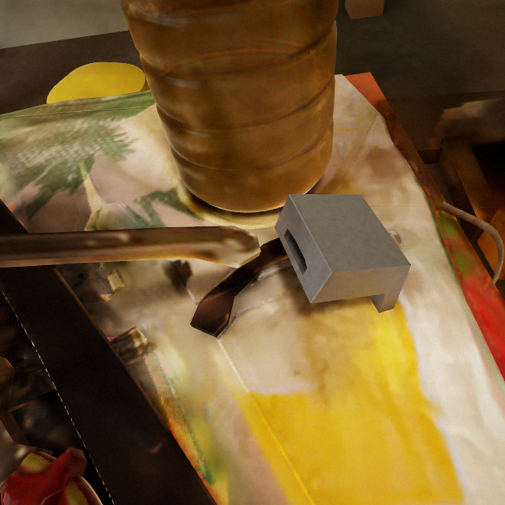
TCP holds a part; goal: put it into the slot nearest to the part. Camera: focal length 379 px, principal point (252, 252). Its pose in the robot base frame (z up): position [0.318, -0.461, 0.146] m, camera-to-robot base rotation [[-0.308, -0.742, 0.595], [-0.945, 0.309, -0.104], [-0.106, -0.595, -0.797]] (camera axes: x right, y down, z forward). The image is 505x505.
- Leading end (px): (259, 244)
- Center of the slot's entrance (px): (295, 250)
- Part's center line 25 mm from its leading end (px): (189, 248)
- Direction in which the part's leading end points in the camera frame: [0.91, -0.06, 0.41]
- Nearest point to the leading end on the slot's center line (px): (260, 252)
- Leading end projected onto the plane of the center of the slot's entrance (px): (294, 242)
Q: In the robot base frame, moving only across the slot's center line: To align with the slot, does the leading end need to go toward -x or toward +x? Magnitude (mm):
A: 2.4 mm -x
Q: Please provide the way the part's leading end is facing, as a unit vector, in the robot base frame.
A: [0.01, -0.92, -0.39]
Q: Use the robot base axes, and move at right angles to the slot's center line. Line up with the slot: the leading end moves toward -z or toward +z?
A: -z
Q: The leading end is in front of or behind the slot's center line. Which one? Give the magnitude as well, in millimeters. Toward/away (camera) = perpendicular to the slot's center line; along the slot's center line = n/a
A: 0.3 mm behind
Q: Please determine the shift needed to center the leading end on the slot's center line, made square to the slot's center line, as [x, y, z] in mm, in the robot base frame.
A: [-2.4, 0.6, -1.6]
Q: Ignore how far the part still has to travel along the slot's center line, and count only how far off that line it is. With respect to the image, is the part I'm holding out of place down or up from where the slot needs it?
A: up
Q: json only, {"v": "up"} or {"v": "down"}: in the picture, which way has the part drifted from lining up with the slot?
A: {"v": "up"}
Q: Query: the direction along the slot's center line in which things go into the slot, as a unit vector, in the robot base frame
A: [0.00, -0.92, -0.38]
